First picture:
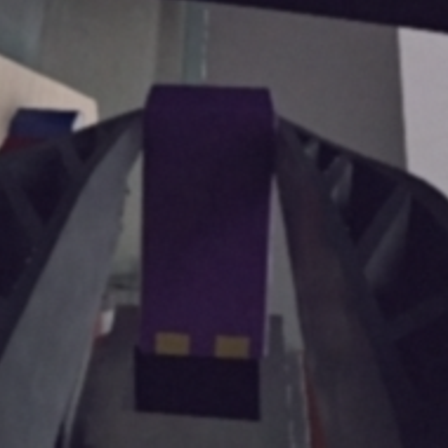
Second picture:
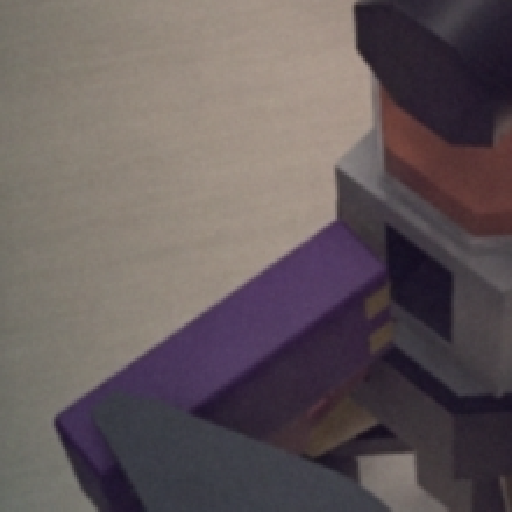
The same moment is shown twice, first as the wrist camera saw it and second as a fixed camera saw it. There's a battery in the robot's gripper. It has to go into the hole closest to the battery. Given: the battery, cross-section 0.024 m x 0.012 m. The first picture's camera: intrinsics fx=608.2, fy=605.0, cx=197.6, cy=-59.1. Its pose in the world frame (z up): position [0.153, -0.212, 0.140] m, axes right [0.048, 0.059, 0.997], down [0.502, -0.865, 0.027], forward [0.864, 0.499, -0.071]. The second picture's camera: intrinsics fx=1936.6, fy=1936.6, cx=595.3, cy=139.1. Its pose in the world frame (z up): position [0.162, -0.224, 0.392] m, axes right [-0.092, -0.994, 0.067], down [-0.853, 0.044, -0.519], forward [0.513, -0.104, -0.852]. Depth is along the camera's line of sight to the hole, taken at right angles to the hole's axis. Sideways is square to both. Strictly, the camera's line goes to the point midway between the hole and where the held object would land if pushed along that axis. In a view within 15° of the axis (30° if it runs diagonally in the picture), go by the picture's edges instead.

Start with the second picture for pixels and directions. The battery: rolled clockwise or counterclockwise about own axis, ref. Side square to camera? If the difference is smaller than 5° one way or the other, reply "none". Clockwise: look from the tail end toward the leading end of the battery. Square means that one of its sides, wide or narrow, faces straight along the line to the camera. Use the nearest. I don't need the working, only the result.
counterclockwise
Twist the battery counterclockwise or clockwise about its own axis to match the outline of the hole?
clockwise
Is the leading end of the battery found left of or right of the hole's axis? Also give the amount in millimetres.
5.7 mm left
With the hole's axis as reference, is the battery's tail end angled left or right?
left
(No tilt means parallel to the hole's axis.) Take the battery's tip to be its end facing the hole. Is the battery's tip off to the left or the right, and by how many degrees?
The right, 9.2°
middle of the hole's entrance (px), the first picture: [192, 380]
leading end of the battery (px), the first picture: [202, 335]
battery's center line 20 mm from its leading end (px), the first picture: [205, 240]
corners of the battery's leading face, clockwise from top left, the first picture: [145, 310], [262, 316], [266, 363], [137, 356]
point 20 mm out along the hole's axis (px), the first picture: [193, 296]
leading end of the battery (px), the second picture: [369, 281]
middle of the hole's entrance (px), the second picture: [419, 286]
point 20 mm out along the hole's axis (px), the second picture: [327, 380]
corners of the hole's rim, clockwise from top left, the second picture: [382, 219], [453, 273], [453, 349], [387, 298]
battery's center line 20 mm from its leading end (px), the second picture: [259, 360]
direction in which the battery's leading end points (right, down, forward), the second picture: [0.74, -0.54, 0.40]
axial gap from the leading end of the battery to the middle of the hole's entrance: 4.7 mm
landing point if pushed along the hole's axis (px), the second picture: [390, 260]
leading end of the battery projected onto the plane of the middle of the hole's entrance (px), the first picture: [202, 353]
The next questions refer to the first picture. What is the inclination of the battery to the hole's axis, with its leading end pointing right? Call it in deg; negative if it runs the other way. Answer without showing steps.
-1.2
